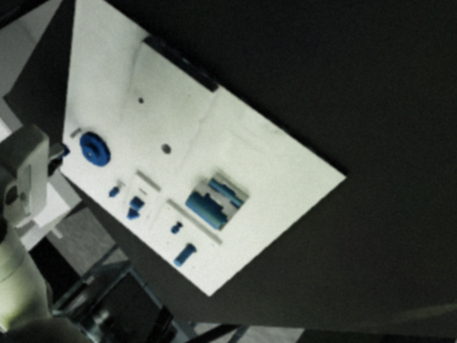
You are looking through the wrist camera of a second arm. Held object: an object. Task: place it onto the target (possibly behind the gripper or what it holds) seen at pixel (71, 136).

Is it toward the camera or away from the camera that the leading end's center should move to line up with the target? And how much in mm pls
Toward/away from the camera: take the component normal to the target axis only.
Can't tell exactly from this view: somewhere between 17.0 mm toward and 0.0 mm. I'd look again from closer, or from another side.

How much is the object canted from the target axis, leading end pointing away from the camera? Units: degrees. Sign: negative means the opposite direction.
0

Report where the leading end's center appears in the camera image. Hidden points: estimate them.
x=65, y=148

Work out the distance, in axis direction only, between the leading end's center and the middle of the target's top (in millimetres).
19.8

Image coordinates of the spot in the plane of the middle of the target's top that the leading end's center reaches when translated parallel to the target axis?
x=73, y=141
